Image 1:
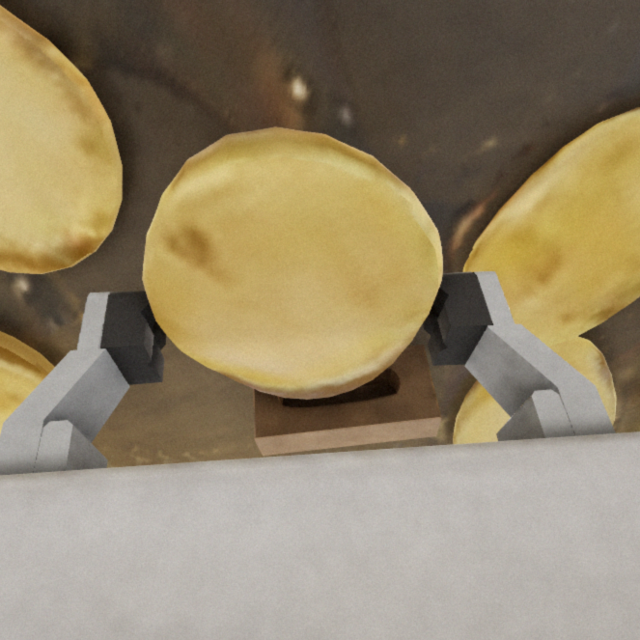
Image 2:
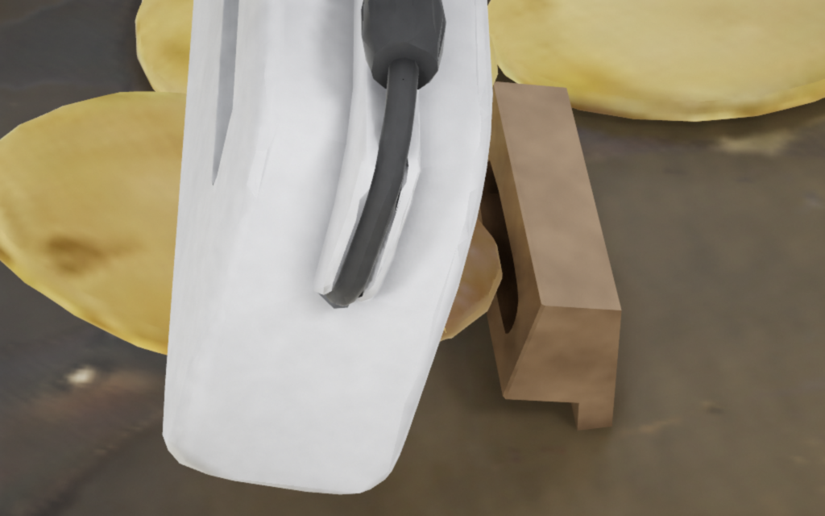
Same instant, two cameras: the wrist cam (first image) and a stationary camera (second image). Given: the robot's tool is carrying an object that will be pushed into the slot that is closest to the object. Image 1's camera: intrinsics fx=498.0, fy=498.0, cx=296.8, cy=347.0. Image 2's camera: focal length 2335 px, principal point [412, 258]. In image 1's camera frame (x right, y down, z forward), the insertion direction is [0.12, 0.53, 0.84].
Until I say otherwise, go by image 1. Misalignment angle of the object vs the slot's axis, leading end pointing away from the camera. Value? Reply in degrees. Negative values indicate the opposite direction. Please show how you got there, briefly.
Leading end at [317, 390]
50 mm back along its center line: [303, 322]
If it were straight, that would be at [301, 305]
The difference has a component of 16.8 px nearer to the camera
At about 3.07 px/mm, that's 16.8 / 3.07 = 5.5 mm
Its tail end leans asin(5.5 / 50) = 6° that way, so its leading end points further from the camera
So: 6
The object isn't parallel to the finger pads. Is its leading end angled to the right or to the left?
right
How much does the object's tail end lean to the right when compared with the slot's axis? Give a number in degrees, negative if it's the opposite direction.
0
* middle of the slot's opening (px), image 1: [337, 388]
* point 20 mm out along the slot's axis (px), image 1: [334, 359]
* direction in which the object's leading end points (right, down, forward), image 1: [0.11, 0.43, 0.90]
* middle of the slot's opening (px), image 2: [497, 243]
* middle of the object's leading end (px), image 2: [498, 266]
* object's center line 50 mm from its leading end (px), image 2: [267, 231]
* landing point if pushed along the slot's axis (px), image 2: [504, 266]
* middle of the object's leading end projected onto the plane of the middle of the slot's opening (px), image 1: [318, 392]
